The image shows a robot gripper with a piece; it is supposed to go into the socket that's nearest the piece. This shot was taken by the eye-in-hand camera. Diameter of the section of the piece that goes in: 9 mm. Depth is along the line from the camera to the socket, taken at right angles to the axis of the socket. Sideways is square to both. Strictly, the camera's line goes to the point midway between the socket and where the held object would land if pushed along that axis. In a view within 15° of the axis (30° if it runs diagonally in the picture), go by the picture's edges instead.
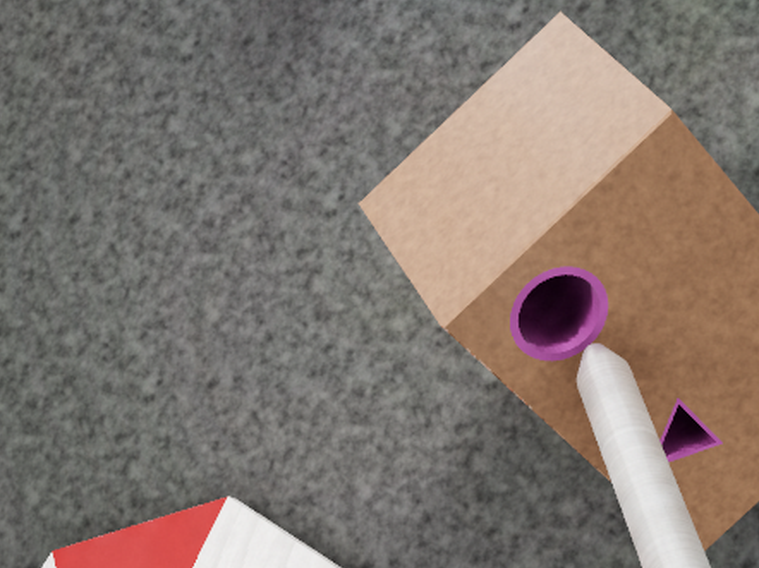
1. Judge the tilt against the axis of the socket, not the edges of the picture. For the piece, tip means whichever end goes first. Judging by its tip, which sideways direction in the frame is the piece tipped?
Right
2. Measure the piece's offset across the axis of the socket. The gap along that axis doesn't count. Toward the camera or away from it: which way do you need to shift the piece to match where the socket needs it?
Toward
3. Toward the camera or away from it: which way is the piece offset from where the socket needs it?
Away
